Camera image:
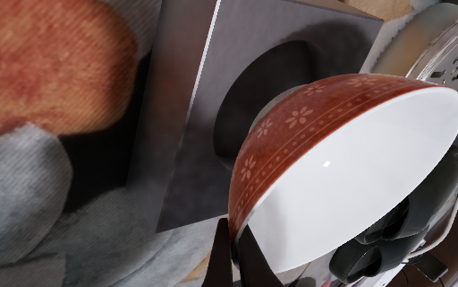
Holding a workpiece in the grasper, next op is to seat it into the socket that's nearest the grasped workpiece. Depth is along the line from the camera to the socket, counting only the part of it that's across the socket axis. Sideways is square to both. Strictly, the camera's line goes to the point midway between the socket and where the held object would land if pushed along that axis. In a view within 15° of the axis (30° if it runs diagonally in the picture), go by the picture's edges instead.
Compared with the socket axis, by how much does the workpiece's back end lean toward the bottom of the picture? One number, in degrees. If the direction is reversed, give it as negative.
10
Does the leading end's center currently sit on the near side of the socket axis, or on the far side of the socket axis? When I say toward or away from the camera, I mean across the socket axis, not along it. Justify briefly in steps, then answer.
Leading end at (287, 122), socket at (275, 112)
Gap along the axis ≈ 6.4 mm
Pushed straight in, it lands at (279, 115)
Its miss has a component of 4.8 px to the far side
Scale that way ≈ 1.16 px/mm
Offset = 4.8 / 1.16 = 4.1 mm
=> far side
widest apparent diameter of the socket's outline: 153 px
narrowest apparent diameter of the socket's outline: 89 px
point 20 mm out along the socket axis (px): (303, 134)
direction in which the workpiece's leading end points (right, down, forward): [-0.45, -0.68, 0.58]
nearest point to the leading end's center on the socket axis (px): (284, 118)
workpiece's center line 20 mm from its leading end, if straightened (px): (316, 144)
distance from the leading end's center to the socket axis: 4.2 mm
